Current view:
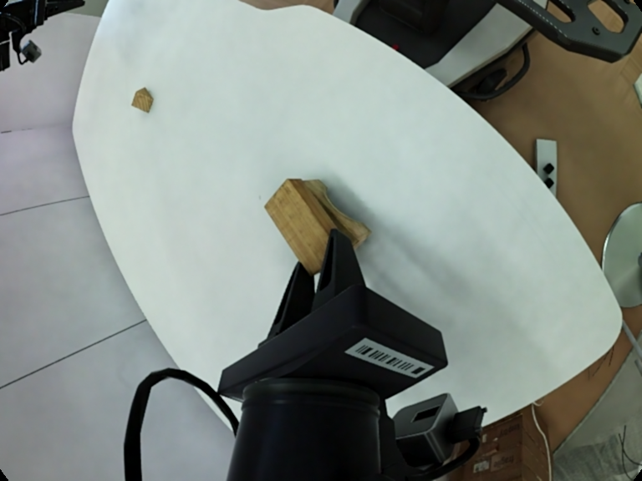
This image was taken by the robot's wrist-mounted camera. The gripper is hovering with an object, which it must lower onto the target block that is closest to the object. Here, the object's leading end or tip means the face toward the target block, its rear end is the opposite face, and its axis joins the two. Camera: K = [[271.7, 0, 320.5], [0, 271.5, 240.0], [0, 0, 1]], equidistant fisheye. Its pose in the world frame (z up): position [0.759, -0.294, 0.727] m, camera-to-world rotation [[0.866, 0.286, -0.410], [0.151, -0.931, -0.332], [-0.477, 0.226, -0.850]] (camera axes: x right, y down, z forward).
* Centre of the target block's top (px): (316, 223)
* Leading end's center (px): (312, 224)
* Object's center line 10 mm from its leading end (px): (303, 226)
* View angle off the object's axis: 35°
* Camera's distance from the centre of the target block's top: 19.0 cm
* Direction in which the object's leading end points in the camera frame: [0.54, -0.17, 0.83]
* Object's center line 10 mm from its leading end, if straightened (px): (304, 227)
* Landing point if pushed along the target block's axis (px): (316, 223)
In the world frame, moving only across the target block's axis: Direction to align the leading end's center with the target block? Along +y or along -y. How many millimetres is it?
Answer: 0.3 mm -y
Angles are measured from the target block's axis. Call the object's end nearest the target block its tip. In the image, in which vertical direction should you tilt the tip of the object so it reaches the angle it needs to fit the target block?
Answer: Up
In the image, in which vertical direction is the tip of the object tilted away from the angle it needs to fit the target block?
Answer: Down
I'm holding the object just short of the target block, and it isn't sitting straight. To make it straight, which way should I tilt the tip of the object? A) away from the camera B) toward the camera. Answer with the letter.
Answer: A
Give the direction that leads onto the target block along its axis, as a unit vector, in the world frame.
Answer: [0.00, 0.00, -1.00]
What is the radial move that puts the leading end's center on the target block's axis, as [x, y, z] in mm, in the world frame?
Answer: [0.0, -0.3, 0.0]
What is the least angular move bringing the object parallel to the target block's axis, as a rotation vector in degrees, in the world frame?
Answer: [2, 4, 0]
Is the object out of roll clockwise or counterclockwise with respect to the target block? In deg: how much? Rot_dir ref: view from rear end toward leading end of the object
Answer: 7° clockwise
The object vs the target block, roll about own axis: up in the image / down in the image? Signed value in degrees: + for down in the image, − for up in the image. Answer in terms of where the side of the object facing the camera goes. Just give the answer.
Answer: +7
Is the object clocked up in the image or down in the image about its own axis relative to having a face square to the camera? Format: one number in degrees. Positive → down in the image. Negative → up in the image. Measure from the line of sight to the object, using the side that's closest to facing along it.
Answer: -27
